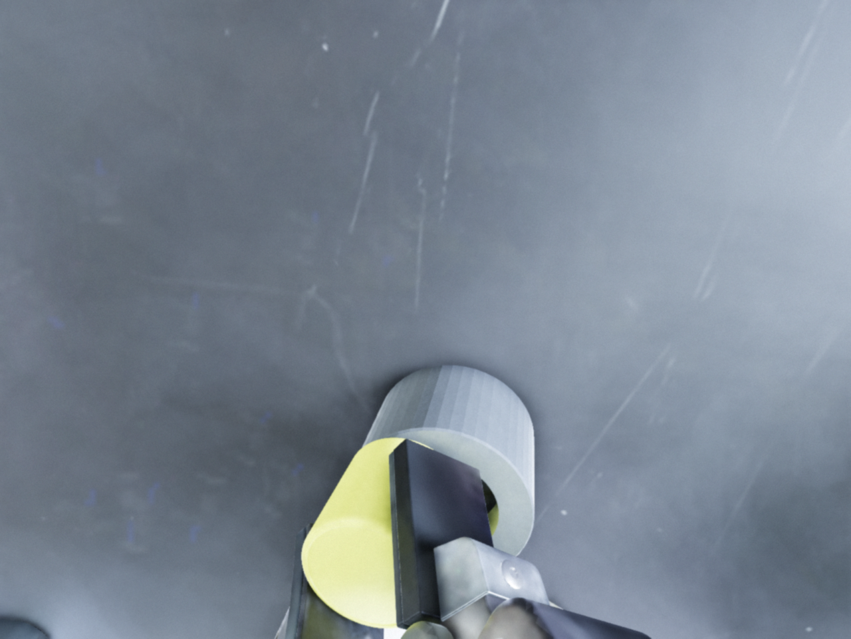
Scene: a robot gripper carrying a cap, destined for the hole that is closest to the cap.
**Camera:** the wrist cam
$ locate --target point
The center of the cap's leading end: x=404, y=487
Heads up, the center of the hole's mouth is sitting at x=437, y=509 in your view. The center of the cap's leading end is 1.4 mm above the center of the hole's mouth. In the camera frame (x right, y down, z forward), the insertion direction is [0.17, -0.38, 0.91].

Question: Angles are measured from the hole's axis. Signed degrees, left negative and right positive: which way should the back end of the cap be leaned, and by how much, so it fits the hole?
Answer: +4°

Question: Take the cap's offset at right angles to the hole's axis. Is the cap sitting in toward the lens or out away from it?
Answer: in

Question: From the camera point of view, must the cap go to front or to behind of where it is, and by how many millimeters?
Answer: To behind, 5.1 mm

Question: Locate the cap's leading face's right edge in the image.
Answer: x=461, y=507

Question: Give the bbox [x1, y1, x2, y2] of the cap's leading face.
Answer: [349, 437, 462, 534]

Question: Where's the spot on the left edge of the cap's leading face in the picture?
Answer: x=349, y=468

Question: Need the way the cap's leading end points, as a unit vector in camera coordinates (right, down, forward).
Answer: [0.25, -0.37, 0.89]

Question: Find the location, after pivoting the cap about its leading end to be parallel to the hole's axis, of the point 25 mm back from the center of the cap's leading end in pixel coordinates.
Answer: x=380, y=564

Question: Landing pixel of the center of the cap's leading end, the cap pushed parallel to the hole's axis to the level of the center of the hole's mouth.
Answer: x=405, y=484
